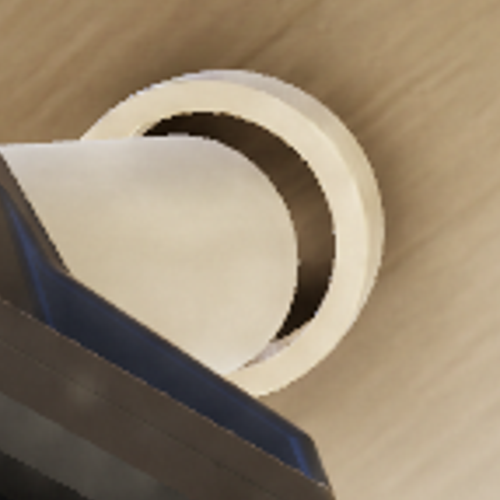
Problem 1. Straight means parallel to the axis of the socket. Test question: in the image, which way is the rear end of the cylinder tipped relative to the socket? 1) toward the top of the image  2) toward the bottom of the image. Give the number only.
1

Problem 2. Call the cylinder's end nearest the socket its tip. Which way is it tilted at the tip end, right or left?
right

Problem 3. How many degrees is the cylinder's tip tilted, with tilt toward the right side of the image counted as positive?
11°

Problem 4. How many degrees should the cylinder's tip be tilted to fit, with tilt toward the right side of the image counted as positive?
-11°
